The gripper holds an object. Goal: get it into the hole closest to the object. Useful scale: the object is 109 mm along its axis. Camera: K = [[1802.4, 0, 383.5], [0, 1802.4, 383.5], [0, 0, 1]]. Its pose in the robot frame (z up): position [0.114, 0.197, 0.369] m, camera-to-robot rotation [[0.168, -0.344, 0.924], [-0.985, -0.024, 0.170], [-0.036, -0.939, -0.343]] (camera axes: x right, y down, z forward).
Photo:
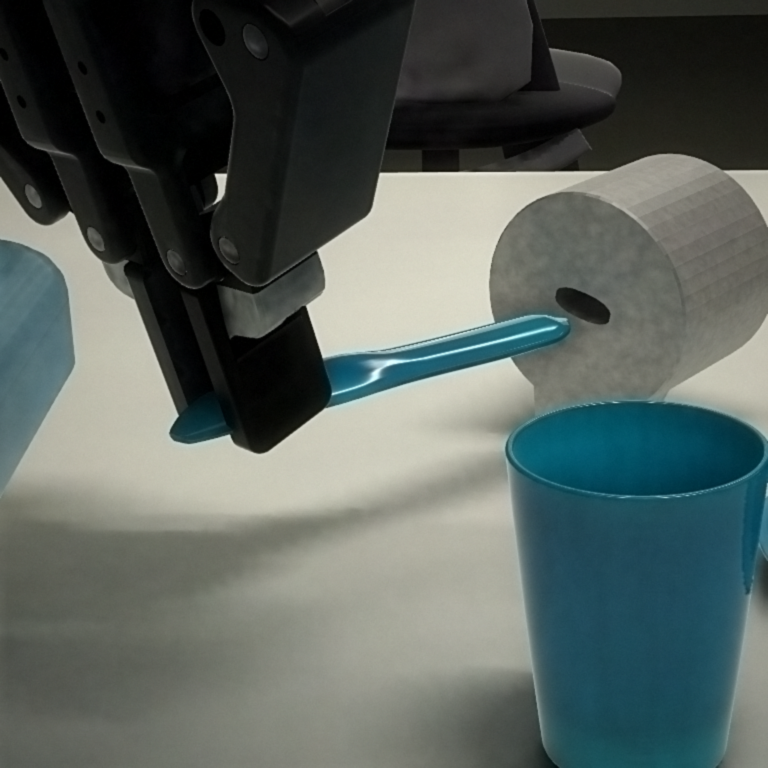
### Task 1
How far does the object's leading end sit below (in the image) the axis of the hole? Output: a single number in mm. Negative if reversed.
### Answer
1.6
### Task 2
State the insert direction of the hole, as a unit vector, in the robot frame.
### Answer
[0.88, -0.48, 0.00]
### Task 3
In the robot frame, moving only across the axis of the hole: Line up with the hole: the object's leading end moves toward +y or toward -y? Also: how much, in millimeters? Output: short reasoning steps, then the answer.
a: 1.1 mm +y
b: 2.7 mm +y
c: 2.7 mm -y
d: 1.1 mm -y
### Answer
Move toward the bottom of the picture ≈ -1.6 mm, along [-0.25, -0.45, -0.86]
Move away from the viewer ≈ -4.6 mm, along [0.41, 0.75, -0.52]
y: -1.6 × -0.45 + -4.6 × 0.75 = -2.7 mm
Answer: c
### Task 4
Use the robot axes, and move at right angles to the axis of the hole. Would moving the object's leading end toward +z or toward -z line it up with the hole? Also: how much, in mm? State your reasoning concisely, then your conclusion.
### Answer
Move toward the bottom of the picture ≈ -1.6 mm, along [-0.25, -0.45, -0.86]
Move away from the viewer ≈ -4.6 mm, along [0.41, 0.75, -0.52]
z: -1.6 × -0.86 + -4.6 × -0.52 = 3.8 mm
Answer: 3.8 mm +z
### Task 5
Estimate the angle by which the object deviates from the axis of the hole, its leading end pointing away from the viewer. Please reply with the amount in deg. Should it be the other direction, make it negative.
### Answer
-8
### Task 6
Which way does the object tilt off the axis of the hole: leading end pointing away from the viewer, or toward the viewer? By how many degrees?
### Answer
8 degrees toward
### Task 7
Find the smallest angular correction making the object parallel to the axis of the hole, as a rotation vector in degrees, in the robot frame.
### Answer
[-1, -2, 11]
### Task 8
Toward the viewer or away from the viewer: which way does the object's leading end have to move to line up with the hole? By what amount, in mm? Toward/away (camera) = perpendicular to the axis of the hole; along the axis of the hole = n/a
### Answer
4.6 mm toward
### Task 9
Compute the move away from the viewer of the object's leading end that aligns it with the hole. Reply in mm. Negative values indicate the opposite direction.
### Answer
-4.6
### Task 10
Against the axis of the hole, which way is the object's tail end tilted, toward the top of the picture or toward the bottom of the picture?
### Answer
up
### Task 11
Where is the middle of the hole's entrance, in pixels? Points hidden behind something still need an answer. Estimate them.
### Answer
[582, 305]
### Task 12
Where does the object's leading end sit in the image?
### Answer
[565, 322]
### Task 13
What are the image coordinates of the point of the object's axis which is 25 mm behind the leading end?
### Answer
[484, 343]
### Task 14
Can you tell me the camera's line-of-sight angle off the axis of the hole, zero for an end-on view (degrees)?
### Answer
36
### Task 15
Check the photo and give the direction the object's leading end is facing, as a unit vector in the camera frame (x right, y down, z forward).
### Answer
[0.76, -0.20, 0.61]
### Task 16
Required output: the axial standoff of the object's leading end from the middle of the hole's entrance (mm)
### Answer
2.3
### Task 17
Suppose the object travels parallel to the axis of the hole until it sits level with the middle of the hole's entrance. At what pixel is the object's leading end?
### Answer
[570, 319]
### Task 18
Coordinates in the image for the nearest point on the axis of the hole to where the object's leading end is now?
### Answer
[577, 308]
